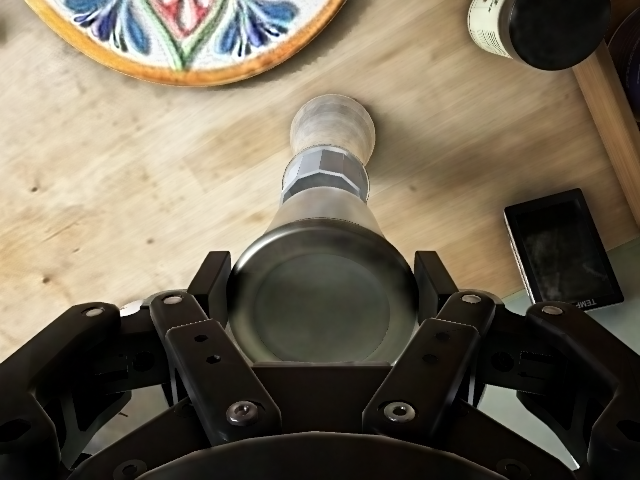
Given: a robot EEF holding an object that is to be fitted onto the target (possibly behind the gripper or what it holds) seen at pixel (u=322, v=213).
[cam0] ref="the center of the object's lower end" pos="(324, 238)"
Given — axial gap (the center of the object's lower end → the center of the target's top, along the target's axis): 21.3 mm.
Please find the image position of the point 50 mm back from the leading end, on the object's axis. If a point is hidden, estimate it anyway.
(322, 295)
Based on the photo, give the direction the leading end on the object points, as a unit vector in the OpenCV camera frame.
[0.02, -0.40, 0.91]
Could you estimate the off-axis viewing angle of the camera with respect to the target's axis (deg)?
20°
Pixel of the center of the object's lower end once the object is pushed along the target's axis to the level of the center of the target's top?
(326, 221)
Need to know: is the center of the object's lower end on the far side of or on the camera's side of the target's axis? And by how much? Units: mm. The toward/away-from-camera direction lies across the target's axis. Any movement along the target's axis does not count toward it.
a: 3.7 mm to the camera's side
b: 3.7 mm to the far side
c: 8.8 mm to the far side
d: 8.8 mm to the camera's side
b
